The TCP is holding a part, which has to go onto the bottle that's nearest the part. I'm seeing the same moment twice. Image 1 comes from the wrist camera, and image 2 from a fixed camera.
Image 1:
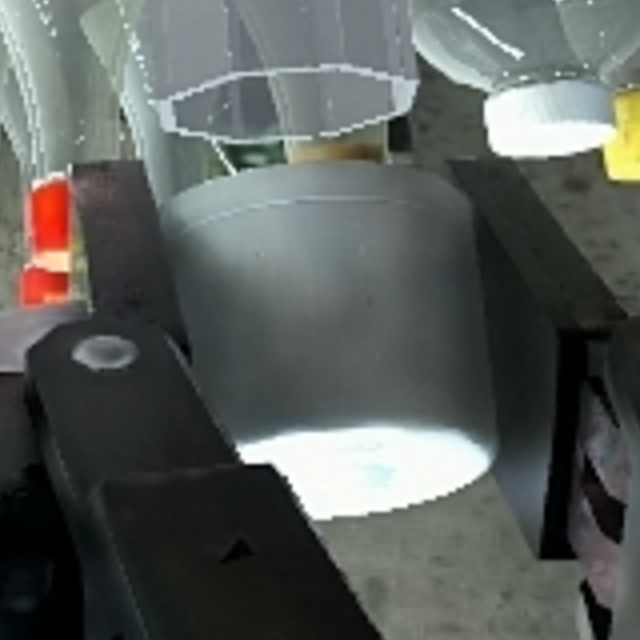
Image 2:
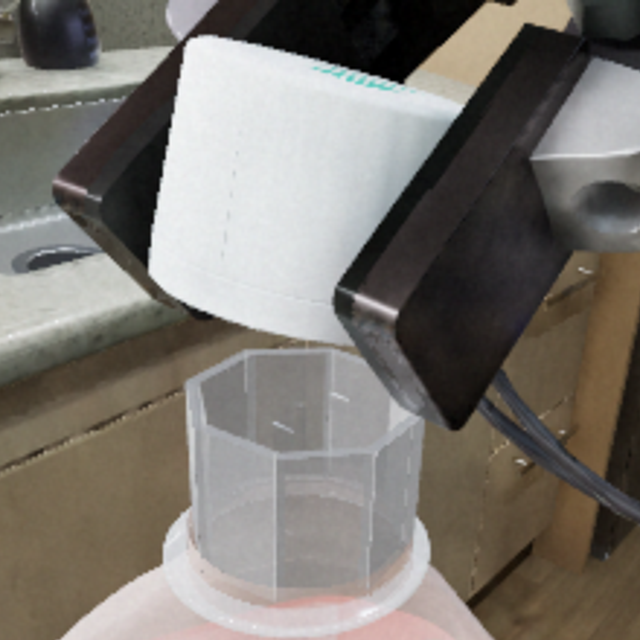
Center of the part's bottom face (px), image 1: (301, 232)
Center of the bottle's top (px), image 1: (285, 107)
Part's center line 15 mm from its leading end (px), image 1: (321, 383)
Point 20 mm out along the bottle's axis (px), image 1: (306, 308)
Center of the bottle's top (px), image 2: (306, 398)
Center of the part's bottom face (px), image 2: (311, 297)
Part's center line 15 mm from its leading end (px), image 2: (334, 160)
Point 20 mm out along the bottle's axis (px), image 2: (310, 234)
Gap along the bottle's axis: 13 mm
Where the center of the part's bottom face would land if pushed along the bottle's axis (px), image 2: (309, 398)
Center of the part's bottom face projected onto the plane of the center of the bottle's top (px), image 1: (287, 106)
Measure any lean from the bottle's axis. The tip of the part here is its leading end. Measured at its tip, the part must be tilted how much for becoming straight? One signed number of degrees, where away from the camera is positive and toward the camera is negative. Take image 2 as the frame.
+9°
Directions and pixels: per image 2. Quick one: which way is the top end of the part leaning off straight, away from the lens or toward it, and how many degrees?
Away from the lens, 9°
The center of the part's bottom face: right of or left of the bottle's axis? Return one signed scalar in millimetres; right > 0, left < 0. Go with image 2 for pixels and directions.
0
